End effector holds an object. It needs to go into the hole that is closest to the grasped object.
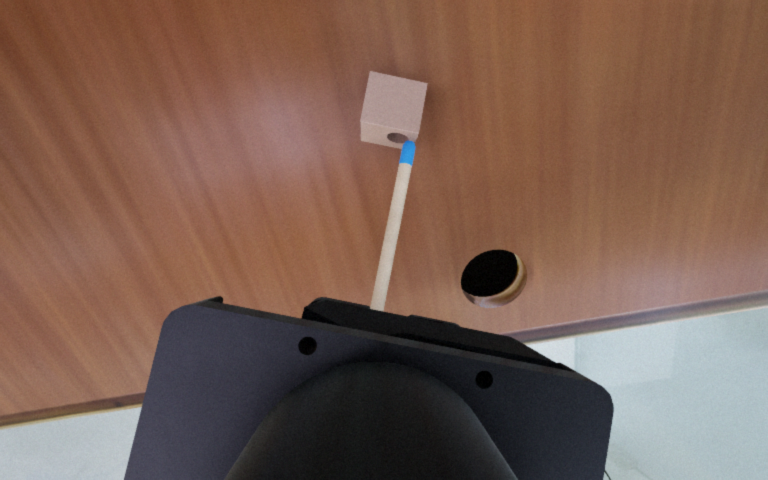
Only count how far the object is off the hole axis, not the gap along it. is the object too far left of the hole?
no
